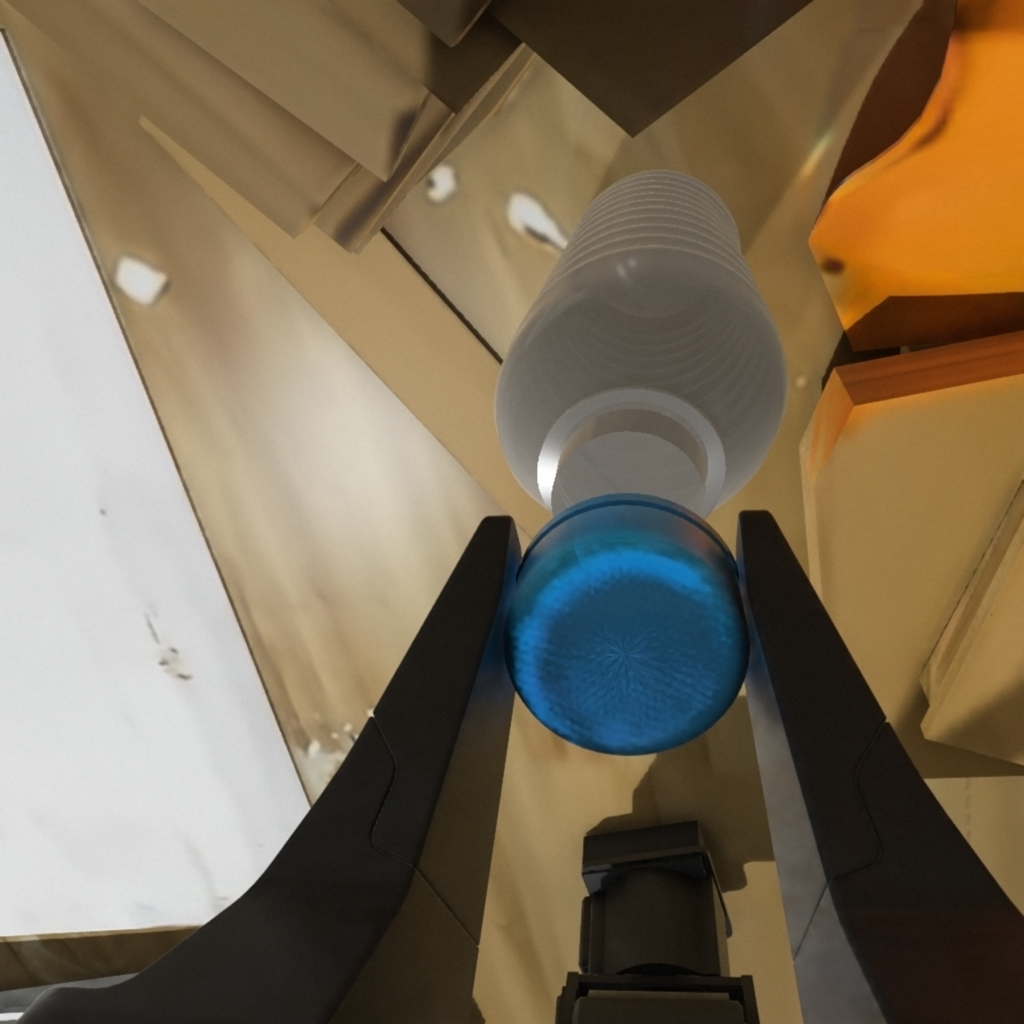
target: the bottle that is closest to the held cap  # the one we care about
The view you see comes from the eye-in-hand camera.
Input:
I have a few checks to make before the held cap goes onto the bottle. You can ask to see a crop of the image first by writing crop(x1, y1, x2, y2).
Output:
crop(440, 250, 970, 780)
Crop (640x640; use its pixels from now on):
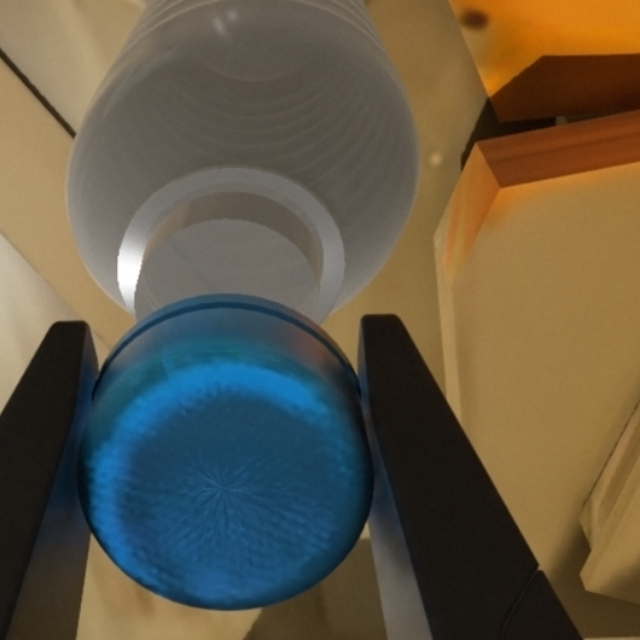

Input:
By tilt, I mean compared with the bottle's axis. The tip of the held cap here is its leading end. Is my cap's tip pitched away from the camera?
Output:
Yes.

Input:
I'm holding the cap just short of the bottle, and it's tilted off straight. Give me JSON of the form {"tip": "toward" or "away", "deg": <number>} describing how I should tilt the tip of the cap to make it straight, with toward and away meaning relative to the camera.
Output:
{"tip": "toward", "deg": 9}

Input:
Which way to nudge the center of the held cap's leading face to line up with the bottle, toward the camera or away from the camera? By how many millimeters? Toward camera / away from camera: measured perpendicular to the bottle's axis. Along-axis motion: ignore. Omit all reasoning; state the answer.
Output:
Away, 2 mm

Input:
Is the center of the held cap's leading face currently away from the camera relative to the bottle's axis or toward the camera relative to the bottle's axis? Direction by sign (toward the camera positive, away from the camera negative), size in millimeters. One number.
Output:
+2

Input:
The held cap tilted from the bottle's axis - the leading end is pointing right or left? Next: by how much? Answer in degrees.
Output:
Right, 1 degree
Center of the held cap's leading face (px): (226, 424)
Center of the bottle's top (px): (225, 302)
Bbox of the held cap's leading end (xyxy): [90, 293, 365, 543]
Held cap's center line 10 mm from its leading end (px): (225, 462)
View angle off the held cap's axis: 24 degrees
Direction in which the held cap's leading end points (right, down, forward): [0.12, -0.33, 0.94]
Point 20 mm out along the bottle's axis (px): (224, 375)
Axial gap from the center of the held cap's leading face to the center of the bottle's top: 34 mm
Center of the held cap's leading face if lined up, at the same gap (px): (224, 437)
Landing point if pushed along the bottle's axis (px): (227, 291)
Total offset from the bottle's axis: 2 mm
